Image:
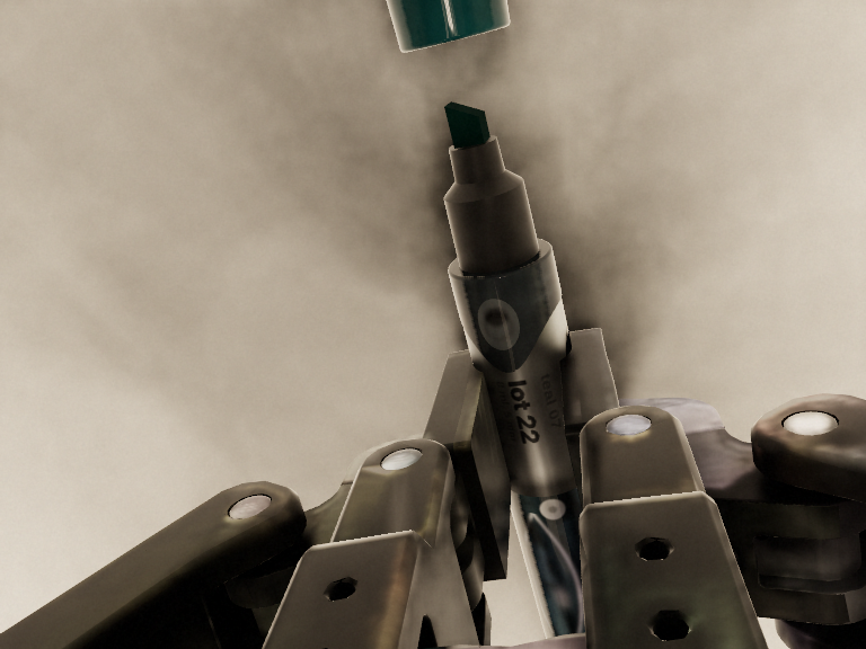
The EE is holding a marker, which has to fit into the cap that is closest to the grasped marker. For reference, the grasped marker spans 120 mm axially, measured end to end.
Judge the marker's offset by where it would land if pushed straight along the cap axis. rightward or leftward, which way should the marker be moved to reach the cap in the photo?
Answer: rightward
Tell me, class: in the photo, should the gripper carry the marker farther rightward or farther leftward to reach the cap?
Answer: It should carry it farther rightward.
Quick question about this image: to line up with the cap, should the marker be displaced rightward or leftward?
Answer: It should be displaced rightward.
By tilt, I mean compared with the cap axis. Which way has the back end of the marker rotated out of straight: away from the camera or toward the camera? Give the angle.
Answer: Away from the camera, 3°
